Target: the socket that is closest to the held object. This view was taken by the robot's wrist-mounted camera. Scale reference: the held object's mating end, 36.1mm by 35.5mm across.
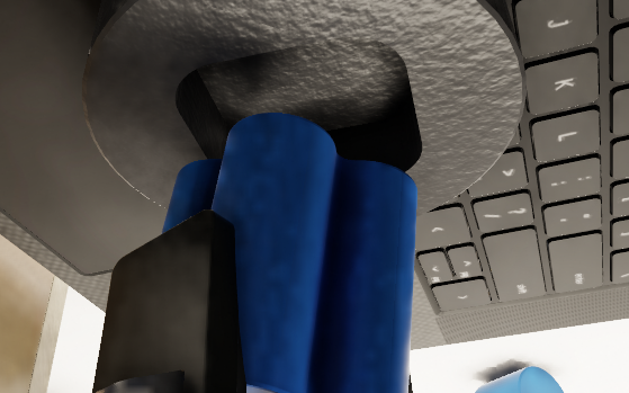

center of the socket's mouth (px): [304, 128]
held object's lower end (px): [294, 186]
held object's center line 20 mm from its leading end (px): [278, 291]
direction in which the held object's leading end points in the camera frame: [0.12, -0.83, 0.54]
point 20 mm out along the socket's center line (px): [306, 220]
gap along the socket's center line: 10.9 mm
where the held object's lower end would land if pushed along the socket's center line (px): [293, 139]
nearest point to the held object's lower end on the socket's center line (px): [305, 176]

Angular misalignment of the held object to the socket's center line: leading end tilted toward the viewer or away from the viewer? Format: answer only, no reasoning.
toward

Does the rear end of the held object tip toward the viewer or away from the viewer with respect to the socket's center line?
away

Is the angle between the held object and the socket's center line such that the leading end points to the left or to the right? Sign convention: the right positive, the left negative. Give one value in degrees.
+8

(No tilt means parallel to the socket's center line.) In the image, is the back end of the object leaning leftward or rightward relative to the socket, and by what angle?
Leftward, 8°

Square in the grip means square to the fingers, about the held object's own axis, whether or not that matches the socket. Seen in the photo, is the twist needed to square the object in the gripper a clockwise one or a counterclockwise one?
It's a clockwise twist.

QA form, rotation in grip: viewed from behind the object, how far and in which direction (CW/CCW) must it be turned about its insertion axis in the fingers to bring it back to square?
14° CW

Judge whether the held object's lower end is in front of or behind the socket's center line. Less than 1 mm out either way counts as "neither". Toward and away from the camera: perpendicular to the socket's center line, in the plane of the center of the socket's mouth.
behind

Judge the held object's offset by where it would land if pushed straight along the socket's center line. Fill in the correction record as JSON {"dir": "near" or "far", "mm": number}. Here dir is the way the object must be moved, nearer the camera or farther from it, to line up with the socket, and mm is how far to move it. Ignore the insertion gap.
{"dir": "near", "mm": 3.0}
